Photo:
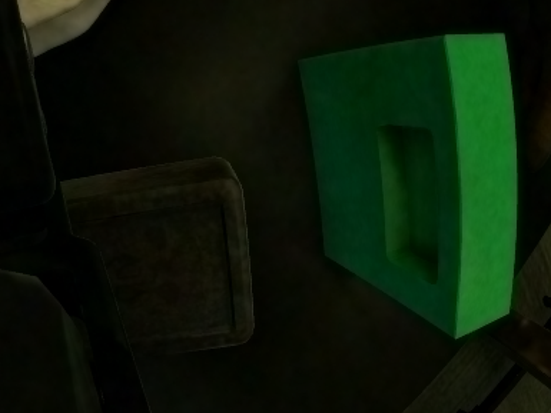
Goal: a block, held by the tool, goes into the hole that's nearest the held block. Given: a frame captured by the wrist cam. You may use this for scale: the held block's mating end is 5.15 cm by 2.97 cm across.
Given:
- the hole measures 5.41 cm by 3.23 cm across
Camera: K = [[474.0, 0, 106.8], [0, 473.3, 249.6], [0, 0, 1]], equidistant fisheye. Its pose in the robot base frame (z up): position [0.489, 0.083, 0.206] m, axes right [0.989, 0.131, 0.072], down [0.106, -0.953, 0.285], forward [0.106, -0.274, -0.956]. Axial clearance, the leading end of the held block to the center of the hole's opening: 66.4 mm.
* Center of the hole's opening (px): [408, 202]
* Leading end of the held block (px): [245, 246]
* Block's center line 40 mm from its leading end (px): [113, 264]
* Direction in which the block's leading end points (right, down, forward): [0.97, -0.14, -0.18]
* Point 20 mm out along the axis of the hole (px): [364, 213]
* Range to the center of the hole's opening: 17.8 cm
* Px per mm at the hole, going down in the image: 2.9
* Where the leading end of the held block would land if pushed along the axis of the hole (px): [418, 200]
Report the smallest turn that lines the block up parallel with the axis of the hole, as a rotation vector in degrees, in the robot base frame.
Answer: [-4, 11, 2]
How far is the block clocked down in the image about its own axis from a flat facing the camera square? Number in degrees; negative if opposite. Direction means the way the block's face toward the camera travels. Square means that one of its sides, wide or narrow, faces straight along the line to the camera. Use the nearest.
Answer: +24
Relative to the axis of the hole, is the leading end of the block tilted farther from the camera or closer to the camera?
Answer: Closer
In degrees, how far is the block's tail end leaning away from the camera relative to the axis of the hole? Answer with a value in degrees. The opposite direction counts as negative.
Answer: +10
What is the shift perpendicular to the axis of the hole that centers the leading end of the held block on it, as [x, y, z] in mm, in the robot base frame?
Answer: [0.6, -1.7, -5.5]
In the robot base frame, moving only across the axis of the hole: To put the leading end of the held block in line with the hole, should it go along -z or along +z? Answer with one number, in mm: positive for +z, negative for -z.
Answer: -5.5
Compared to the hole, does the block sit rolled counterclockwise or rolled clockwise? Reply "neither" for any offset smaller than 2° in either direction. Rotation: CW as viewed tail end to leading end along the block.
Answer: Clockwise
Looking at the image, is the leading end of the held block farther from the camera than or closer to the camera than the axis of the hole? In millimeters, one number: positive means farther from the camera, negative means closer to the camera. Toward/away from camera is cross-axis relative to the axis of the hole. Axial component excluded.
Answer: -5.8
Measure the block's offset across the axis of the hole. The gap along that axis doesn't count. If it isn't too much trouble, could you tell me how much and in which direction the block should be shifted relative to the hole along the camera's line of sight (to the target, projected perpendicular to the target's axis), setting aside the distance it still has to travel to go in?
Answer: 5.8 mm away from the camera
